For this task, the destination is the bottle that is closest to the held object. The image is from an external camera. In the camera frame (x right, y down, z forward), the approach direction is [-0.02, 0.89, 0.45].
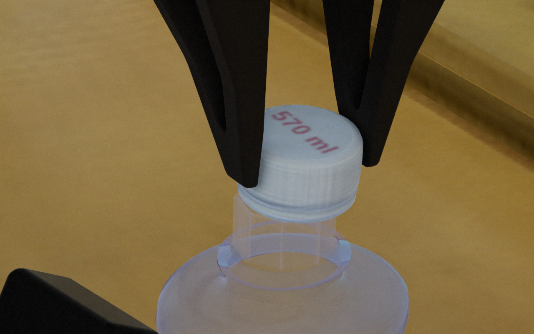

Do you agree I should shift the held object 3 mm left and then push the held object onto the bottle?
No. Swing the held object's back end 2° left and 5° farther from the camera, pivoting on its bottom. Then make that move, and slide it straight on.
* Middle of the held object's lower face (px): (296, 191)
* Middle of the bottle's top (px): (285, 198)
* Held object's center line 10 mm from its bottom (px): (299, 159)
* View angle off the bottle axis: 63°
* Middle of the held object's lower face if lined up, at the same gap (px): (285, 192)
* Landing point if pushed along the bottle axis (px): (296, 197)
